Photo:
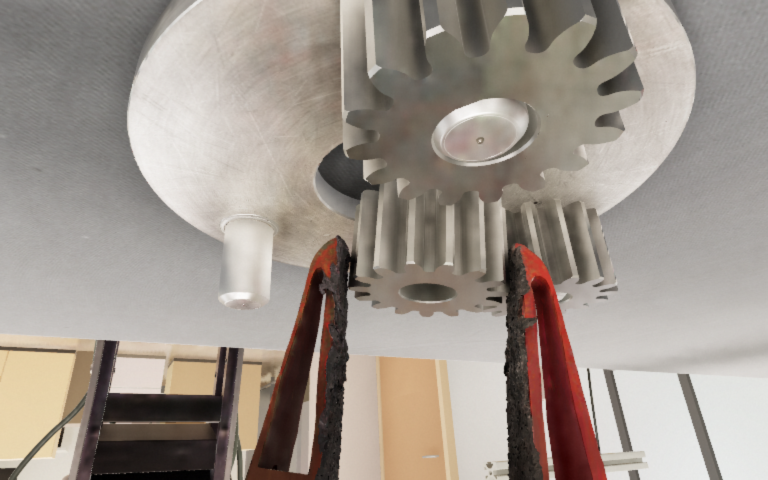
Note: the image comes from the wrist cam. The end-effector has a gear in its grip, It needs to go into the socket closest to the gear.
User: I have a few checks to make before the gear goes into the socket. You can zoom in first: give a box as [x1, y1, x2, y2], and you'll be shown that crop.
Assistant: [200, 40, 540, 380]
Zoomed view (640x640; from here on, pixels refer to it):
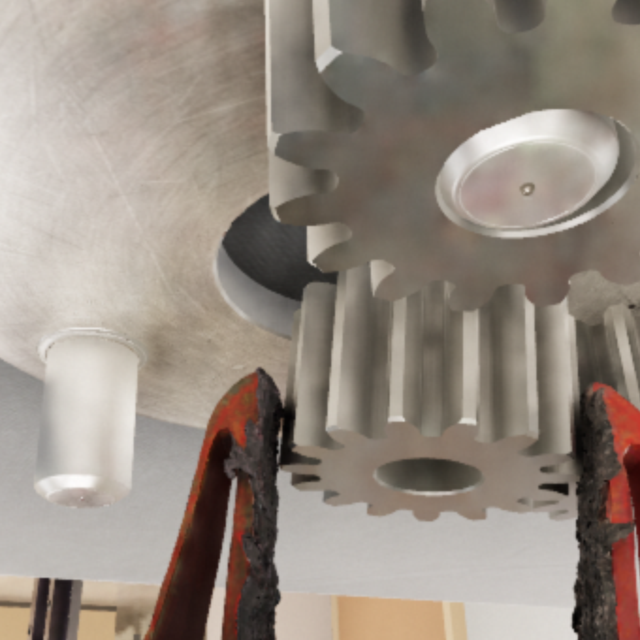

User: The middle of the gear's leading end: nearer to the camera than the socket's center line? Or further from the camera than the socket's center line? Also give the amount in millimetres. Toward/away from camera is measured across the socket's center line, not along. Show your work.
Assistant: Leading end at (431, 322), socket at (391, 271)
Gap along the axis ≈ 4.0 mm
Pushed straight in, it lands at (429, 300)
Its miss has a component of 32.3 px further from the camera
Scale that way ≈ 3.37 px/mm
Offset = 32.3 / 3.37 = 9.6 mm
So: Further, 9.6 mm

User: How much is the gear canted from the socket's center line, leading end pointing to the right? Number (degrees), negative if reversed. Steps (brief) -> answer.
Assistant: Leading end at (431, 322)
20 mm back along its center line: (429, 443)
If it were straight, that would be at (444, 444)
The difference has a component of 15.2 px to the left
At about 6.97 px/mm, that's 15.2 / 6.97 = 2.2 mm
Its tail end leans asin(2.2 / 20) = 6° that way, so its leading end points to the right
So: +6

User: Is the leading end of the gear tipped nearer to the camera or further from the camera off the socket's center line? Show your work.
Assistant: If it were straight, the gear would be seen about 62° from end-on
It's seen about 61° from end-on
Its tail end leans 62 - 61 = 1° nearer to the camera, so its leading end points further from the camera
So: Further

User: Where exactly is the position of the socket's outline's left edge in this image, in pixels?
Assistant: (220, 289)

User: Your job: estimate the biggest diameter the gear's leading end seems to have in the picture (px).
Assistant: 280 px

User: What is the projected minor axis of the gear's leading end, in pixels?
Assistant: 137 px

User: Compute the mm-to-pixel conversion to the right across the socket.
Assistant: 6.8

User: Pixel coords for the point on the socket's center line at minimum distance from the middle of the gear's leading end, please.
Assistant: (393, 295)
